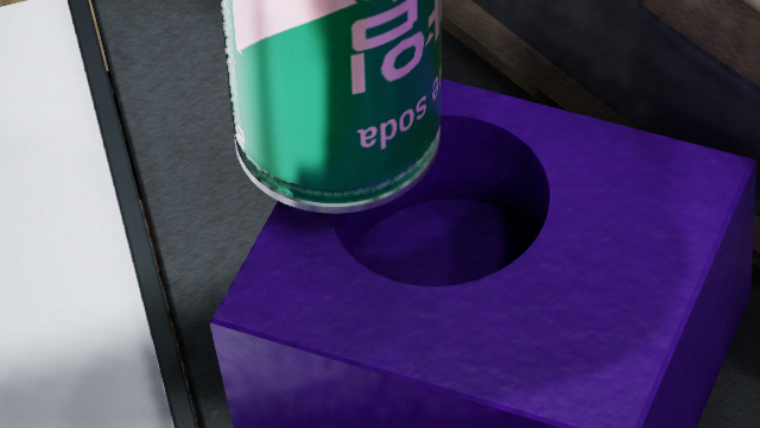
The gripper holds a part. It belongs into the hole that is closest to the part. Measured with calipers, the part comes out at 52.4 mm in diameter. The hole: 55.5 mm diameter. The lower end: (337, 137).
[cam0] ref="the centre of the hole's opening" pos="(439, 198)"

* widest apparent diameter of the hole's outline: 220 px
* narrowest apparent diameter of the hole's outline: 169 px
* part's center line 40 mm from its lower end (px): (332, 24)
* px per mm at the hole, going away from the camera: 3.1
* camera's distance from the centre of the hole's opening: 65.8 cm
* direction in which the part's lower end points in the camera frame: [0.02, 0.66, 0.75]
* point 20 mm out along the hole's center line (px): (433, 147)
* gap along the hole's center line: 10.9 mm
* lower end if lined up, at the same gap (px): (436, 171)
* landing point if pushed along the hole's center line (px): (341, 165)
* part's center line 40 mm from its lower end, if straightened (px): (321, 29)
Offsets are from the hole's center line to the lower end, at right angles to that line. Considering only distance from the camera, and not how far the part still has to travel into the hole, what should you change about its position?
Move it closer to the camera
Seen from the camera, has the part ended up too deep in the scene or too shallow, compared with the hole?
Too deep
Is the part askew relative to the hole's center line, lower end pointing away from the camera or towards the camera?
towards
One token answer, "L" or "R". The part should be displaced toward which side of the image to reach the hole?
R
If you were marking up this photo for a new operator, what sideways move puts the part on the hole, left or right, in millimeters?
Right, 23.4 mm
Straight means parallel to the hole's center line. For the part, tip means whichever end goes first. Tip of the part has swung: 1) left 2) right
1
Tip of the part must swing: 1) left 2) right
2
